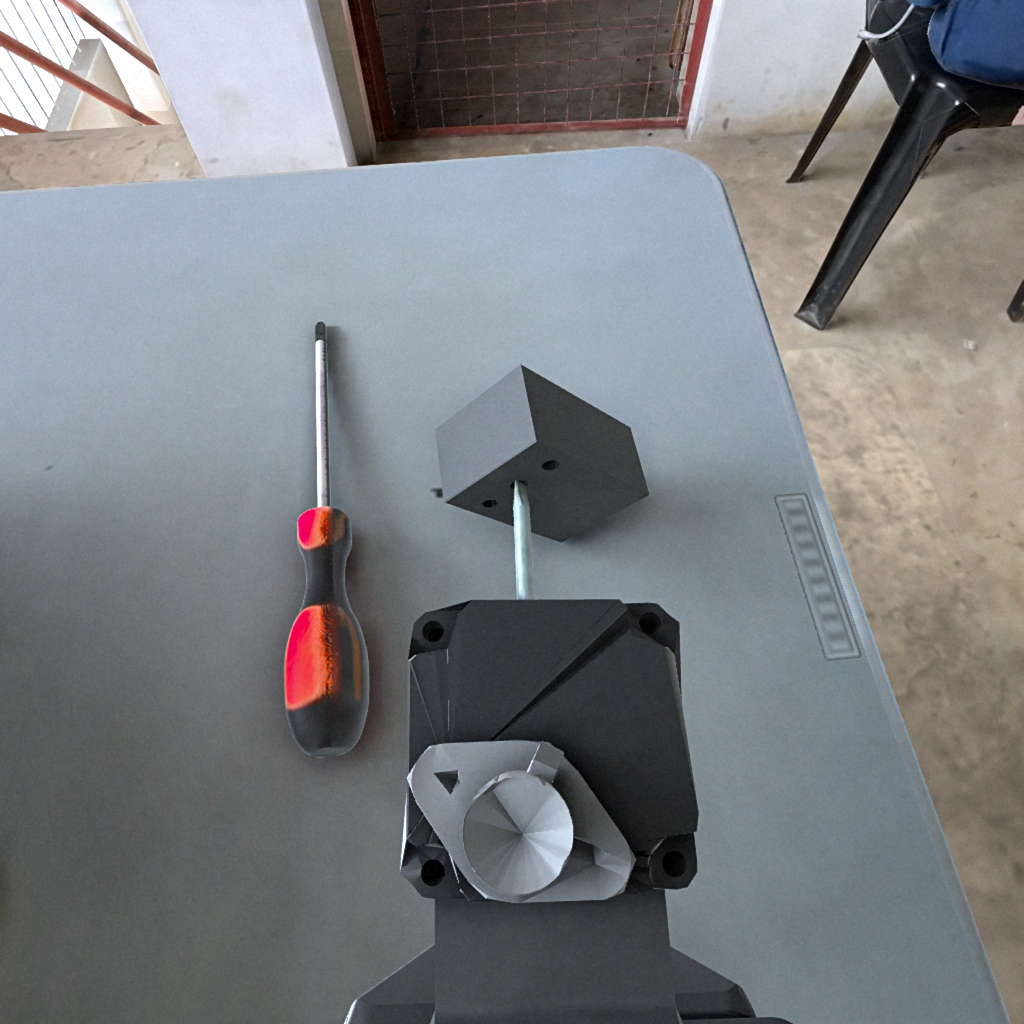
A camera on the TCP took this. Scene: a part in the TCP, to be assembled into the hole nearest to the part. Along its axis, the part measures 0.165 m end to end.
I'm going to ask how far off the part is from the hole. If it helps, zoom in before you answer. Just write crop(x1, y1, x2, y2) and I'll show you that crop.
crop(450, 450, 560, 560)
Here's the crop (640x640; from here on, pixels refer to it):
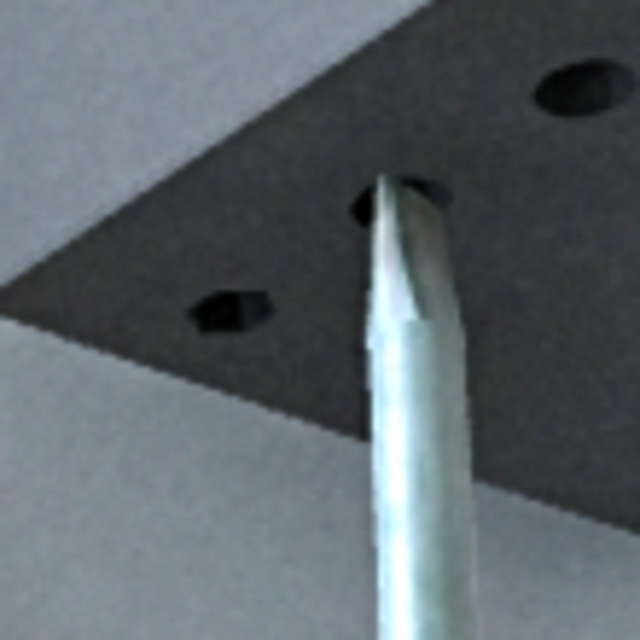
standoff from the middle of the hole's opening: 2.2 mm
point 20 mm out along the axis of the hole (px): (451, 475)
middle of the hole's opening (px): (401, 204)
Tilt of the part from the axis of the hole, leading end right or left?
right
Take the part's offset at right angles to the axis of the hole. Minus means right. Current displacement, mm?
-0.6 mm
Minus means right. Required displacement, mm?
0.6 mm
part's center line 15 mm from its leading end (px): (417, 380)
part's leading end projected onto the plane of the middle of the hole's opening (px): (404, 165)
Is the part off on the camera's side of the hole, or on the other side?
the camera's side
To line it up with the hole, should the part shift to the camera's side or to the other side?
the other side
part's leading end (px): (409, 195)
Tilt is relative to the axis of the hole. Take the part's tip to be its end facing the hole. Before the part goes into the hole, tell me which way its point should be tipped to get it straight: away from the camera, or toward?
Toward
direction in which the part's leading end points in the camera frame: [-0.03, -0.78, 0.62]
